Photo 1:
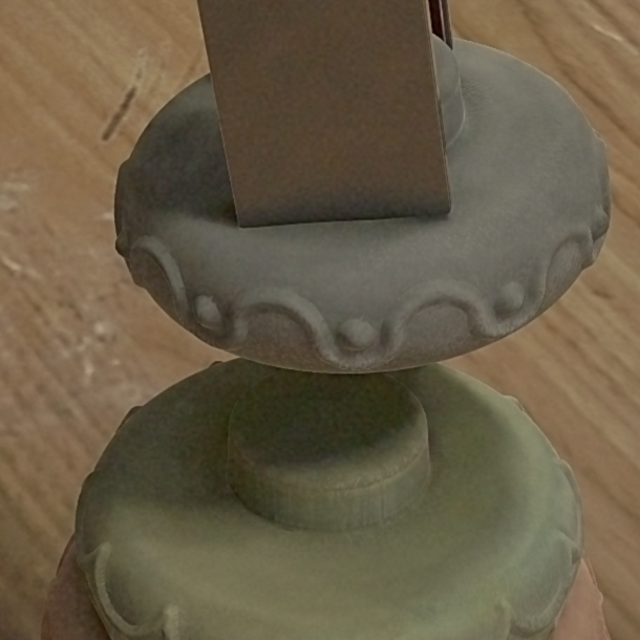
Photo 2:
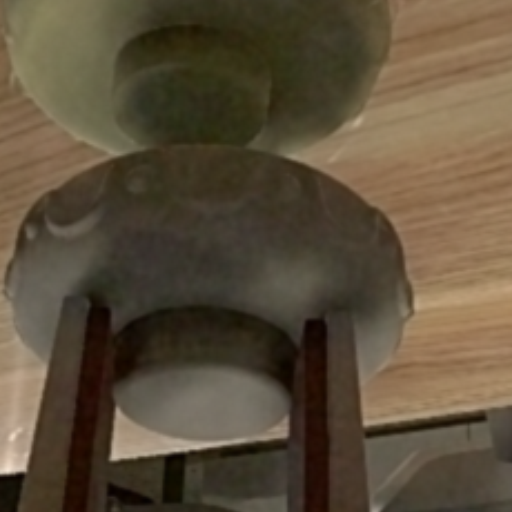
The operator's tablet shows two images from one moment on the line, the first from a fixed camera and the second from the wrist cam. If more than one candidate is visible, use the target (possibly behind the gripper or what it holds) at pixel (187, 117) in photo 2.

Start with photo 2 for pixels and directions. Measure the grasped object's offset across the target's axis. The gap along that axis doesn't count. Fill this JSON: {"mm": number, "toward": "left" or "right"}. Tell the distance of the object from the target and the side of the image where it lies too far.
{"mm": 5, "toward": "right"}
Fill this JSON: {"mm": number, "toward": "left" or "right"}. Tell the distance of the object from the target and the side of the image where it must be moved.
{"mm": 5, "toward": "left"}
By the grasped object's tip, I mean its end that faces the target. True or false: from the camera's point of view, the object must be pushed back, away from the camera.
False
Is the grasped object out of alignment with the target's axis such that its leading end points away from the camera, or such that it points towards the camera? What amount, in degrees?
Away, 4°
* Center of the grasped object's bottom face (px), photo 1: [366, 250]
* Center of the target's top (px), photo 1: [327, 416]
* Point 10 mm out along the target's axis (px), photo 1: [327, 354]
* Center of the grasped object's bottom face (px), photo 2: [211, 253]
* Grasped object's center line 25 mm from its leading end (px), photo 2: [202, 396]
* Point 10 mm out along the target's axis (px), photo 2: [183, 167]
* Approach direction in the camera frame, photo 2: [0.05, -0.91, 0.42]
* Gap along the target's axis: 23 mm
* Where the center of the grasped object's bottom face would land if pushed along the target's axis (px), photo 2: [218, 137]
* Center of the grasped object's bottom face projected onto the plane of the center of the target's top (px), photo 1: [366, 392]
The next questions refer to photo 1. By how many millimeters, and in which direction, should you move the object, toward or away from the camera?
5 mm toward the camera
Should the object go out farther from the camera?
No
